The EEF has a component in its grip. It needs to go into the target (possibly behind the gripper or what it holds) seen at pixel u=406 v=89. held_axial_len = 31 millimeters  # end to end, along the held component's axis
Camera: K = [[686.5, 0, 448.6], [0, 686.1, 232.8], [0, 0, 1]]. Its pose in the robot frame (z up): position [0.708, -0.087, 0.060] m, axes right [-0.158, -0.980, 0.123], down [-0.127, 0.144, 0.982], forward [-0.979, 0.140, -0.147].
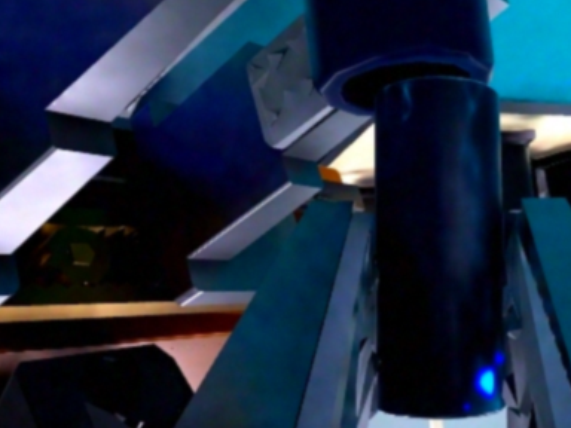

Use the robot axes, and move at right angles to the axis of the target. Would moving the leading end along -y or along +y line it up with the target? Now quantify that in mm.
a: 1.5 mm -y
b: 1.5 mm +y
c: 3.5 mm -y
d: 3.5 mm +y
d

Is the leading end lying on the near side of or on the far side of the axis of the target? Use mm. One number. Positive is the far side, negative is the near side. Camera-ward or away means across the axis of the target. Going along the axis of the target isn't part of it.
-3.1

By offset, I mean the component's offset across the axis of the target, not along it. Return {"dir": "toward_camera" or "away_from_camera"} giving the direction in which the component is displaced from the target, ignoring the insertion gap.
{"dir": "toward_camera"}

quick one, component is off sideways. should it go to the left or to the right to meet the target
to the left

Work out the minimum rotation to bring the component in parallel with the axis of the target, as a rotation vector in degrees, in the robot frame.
[6, 1, 0]

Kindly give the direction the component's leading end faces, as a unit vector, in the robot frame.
[0.02, -0.11, -0.99]

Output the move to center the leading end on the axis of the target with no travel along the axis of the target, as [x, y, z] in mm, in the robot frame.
[-2.6, 3.5, 0.0]

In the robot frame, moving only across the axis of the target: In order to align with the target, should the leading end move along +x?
No

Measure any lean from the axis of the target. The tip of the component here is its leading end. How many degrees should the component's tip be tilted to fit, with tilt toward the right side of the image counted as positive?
-6°

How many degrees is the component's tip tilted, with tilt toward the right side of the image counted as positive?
6°

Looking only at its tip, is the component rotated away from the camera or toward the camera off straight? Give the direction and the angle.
Toward the camera, 2°

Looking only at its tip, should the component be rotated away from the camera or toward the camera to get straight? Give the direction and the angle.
Away from the camera, 2°

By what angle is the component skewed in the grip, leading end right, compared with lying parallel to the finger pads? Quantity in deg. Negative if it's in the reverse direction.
0
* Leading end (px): [437, 95]
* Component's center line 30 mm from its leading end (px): [441, 399]
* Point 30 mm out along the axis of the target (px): [440, 376]
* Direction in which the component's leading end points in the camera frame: [-0.02, -0.99, 0.11]
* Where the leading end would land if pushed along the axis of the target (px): [434, 74]
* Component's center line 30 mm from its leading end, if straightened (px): [475, 398]
